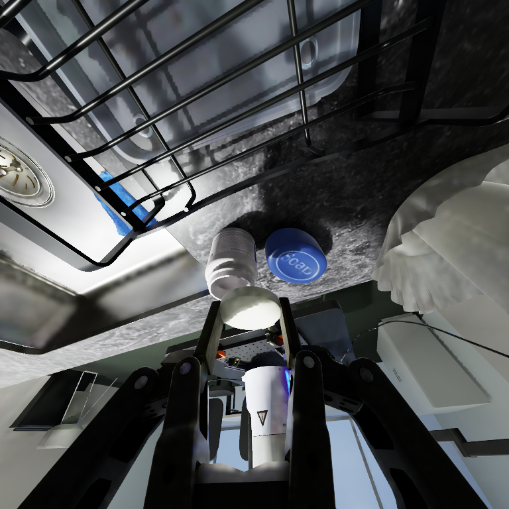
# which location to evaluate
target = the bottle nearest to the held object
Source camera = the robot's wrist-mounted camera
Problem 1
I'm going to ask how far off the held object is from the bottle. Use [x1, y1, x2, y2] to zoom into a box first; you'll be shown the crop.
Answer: [190, 230, 320, 360]
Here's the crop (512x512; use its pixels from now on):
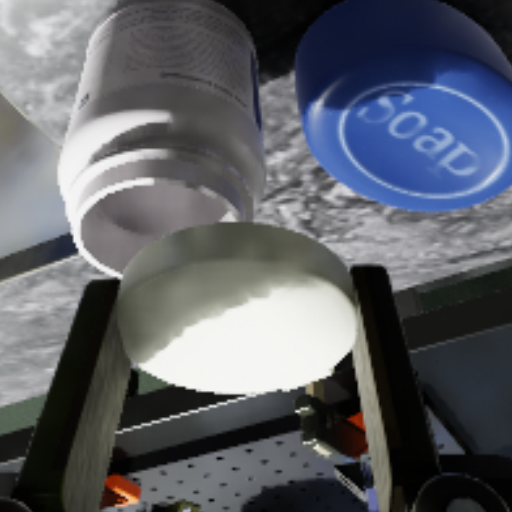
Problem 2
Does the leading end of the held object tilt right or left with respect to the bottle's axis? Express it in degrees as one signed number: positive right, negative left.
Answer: 2
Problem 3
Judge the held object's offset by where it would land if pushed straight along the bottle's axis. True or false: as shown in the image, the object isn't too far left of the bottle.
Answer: True
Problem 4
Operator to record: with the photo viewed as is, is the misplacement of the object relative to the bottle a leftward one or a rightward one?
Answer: Rightward
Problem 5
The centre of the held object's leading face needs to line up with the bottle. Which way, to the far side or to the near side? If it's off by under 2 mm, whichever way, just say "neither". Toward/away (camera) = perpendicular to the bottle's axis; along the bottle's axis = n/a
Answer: far side
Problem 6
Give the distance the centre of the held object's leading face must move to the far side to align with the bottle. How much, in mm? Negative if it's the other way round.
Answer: 8.7
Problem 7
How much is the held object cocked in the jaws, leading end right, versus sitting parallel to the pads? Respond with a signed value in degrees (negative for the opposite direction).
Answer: 0
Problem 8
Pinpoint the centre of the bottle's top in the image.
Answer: [160, 236]
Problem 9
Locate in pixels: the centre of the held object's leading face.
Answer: [236, 297]
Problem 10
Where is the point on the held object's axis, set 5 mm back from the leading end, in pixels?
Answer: [236, 321]
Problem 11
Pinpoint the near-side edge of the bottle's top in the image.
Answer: [158, 178]
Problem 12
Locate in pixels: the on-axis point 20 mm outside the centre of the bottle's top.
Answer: [152, 321]
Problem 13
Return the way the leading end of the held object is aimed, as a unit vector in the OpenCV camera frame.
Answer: [-0.01, -0.62, 0.78]
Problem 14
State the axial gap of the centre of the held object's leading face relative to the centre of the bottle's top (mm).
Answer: 20.0
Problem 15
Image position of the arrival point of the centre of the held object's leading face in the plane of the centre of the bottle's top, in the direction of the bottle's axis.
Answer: [234, 211]
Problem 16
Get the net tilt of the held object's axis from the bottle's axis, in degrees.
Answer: 3
